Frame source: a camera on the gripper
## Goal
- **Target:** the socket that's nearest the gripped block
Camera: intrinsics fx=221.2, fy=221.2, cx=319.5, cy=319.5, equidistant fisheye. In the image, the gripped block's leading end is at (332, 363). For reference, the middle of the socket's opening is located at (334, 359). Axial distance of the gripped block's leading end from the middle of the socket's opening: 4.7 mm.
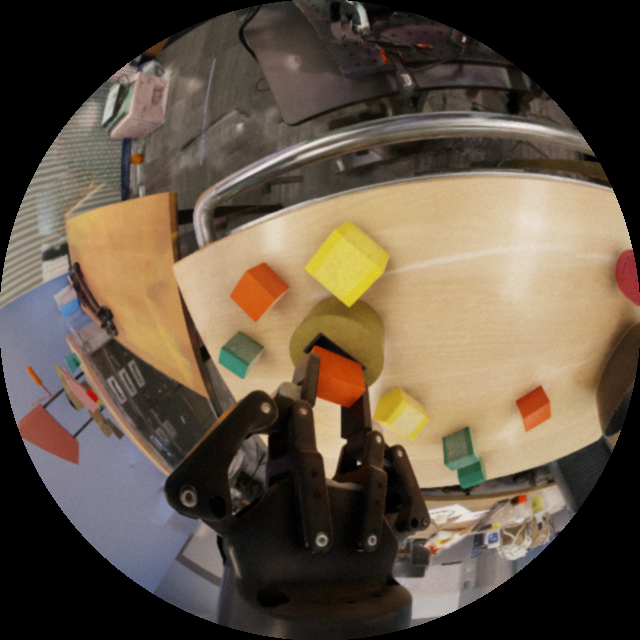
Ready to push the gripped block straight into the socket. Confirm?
Not yet. Tilt the gripped block's rear end 13 degrees left, pivoting on its leading end. Twist it 9 degrees clockwise, as seen from its rear end. Then push it straight in.
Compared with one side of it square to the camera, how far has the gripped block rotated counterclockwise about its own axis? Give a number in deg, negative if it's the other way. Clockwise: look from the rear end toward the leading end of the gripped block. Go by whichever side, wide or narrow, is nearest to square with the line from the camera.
-27
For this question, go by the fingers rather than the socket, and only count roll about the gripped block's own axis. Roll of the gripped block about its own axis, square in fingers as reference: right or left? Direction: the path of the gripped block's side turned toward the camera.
Left
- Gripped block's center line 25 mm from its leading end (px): (332, 389)
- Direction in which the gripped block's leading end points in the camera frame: [0.06, -0.50, 0.86]
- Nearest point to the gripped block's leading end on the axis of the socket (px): (333, 363)
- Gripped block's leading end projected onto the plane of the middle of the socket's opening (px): (334, 359)
